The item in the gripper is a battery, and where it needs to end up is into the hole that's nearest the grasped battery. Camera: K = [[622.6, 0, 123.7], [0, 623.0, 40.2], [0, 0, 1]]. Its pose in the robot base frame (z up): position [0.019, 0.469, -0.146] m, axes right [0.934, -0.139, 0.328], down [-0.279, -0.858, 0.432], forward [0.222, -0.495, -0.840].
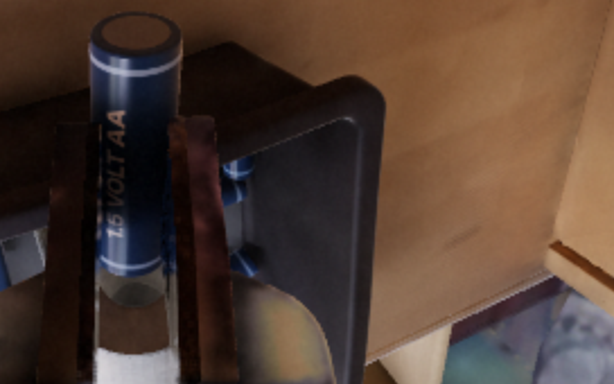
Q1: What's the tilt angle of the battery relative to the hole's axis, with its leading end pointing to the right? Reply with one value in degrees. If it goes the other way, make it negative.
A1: -4
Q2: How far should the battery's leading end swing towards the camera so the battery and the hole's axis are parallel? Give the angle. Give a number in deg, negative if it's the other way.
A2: -13
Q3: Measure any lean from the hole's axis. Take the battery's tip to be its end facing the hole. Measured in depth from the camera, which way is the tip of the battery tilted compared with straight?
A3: Toward the camera
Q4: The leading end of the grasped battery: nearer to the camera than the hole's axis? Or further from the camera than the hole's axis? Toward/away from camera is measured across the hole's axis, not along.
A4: Nearer
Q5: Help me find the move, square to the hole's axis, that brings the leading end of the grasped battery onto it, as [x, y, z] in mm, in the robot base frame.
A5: [1.3, 0.6, -2.5]
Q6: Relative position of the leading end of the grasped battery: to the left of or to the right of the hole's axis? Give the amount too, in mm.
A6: Left, 0.5 mm
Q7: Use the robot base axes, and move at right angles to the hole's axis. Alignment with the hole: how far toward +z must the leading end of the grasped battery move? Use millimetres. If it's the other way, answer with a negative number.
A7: -2.5
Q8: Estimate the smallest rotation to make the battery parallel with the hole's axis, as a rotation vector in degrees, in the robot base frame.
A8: [12, -2, 8]
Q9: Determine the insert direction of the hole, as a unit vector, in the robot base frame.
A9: [0.00, -0.97, -0.25]
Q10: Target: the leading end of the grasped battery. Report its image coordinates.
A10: (129, 250)
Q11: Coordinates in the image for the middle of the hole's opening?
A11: (134, 269)
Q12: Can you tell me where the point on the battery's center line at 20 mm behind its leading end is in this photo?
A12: (130, 170)
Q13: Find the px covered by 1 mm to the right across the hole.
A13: 4.8
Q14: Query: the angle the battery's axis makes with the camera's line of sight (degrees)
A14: 42°
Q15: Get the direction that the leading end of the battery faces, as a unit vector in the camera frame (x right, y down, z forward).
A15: [-0.01, 0.87, 0.50]
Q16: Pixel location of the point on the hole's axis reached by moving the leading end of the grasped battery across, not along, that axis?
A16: (131, 236)
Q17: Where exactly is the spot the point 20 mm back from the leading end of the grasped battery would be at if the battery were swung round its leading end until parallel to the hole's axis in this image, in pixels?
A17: (124, 191)
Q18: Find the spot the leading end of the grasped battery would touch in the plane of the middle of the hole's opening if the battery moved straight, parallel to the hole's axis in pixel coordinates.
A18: (132, 283)
